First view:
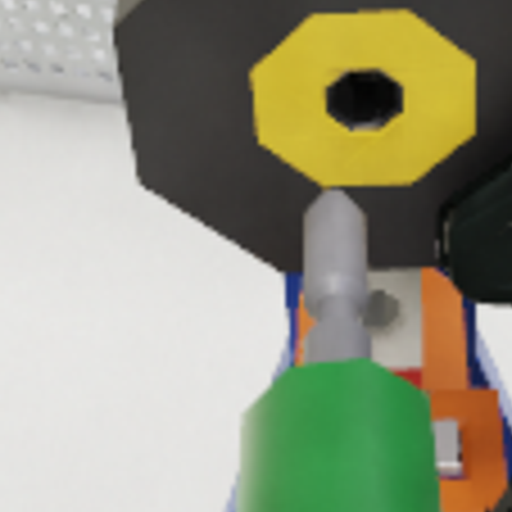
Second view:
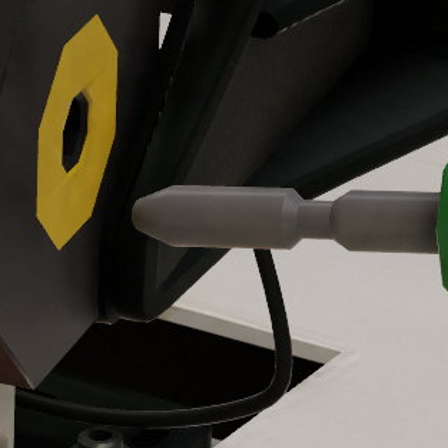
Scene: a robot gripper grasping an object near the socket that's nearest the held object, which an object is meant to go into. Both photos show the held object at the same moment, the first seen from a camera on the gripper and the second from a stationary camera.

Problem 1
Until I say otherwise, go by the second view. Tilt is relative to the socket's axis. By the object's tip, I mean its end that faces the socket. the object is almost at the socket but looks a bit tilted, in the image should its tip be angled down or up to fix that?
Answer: its tip should be angled up.
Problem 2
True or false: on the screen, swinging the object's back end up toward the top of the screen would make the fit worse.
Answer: True
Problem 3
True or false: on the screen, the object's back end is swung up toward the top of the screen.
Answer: True
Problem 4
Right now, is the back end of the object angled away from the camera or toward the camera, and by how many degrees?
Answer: Toward the camera, 3 degrees
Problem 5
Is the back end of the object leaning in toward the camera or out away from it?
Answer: toward
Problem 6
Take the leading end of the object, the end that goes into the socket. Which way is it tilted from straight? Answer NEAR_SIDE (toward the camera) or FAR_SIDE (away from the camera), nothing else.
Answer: FAR_SIDE
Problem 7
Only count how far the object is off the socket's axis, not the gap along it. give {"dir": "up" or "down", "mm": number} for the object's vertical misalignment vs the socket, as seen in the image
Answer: {"dir": "down", "mm": 7.0}
